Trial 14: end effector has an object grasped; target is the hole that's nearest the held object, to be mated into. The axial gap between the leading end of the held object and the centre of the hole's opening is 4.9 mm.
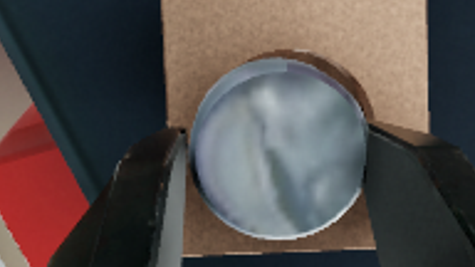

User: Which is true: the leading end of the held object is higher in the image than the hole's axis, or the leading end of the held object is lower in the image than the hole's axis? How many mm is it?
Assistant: 0.3 mm lower

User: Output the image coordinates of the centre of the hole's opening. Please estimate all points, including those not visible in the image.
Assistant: (290, 134)

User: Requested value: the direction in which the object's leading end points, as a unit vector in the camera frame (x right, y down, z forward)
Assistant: [0.00, -0.17, 0.99]

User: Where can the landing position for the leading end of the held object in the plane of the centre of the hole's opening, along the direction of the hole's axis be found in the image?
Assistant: (271, 136)

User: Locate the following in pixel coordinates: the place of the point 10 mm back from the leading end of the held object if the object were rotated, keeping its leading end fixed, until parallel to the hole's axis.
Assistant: (279, 146)

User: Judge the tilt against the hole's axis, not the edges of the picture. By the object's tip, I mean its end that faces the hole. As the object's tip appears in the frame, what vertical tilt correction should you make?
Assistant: Tip tilted down

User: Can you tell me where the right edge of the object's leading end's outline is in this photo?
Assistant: (356, 139)

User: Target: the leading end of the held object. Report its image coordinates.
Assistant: (274, 139)
